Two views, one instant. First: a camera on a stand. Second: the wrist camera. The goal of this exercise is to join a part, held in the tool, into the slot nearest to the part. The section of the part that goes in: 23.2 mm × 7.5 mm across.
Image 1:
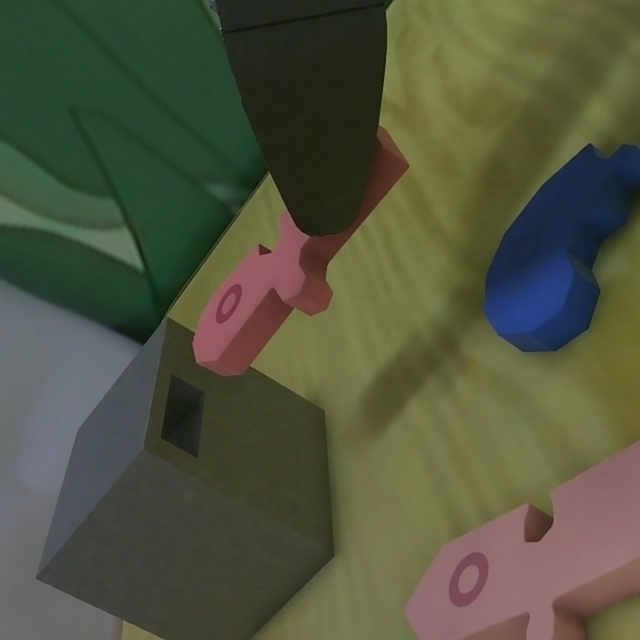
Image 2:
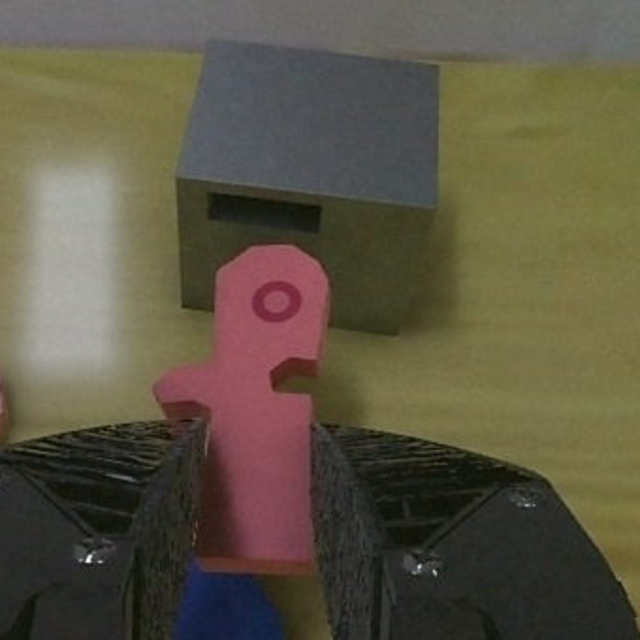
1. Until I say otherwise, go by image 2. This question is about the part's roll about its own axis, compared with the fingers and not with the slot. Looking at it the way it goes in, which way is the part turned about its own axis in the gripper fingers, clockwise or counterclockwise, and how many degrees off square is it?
8° counterclockwise

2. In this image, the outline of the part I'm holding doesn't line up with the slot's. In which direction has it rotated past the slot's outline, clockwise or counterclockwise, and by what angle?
Counterclockwise, 9°.

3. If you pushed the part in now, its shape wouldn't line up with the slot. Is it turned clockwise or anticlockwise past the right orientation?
It's turned anticlockwise past it.

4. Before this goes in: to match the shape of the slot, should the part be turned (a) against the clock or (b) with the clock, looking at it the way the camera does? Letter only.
b

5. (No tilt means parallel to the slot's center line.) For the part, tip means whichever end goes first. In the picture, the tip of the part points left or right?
left

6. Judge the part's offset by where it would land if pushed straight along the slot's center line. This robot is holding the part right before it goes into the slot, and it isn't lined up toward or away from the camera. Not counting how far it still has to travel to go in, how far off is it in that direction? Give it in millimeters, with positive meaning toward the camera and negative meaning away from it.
+3.1 mm

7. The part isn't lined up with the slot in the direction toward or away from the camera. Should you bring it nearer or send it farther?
Farther

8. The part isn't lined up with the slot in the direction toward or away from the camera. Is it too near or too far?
Too near

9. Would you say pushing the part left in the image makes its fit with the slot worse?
No

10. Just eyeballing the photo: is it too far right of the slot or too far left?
It's too far right.

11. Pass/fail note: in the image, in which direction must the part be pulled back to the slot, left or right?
Left
